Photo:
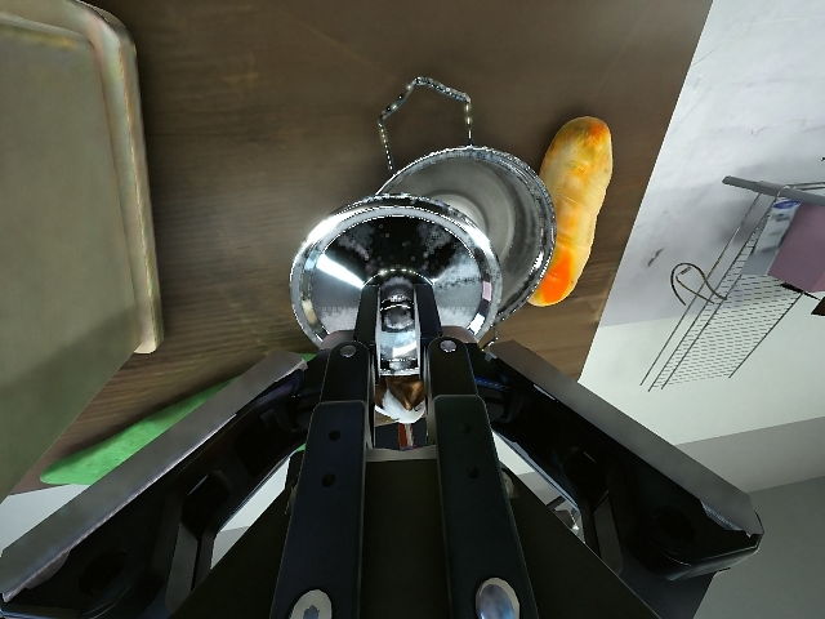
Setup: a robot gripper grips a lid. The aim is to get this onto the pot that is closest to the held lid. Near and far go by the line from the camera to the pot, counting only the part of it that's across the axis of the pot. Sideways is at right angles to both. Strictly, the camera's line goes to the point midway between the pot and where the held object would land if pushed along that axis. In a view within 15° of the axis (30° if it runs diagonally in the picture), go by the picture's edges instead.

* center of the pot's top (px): (456, 262)
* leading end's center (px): (397, 299)
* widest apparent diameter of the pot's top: 215 px
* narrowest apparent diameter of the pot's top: 182 px
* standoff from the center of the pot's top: 7 mm
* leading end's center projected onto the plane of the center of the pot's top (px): (396, 291)
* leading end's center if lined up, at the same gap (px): (460, 269)
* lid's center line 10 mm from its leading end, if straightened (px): (400, 311)
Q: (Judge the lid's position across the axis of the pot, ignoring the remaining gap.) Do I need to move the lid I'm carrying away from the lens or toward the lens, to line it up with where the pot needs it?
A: I need to move it toward the lens.
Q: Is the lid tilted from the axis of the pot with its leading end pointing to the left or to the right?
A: right
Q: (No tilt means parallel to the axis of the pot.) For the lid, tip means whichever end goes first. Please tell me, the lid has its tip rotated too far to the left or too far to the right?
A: Too far to the right.
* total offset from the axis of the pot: 33 mm
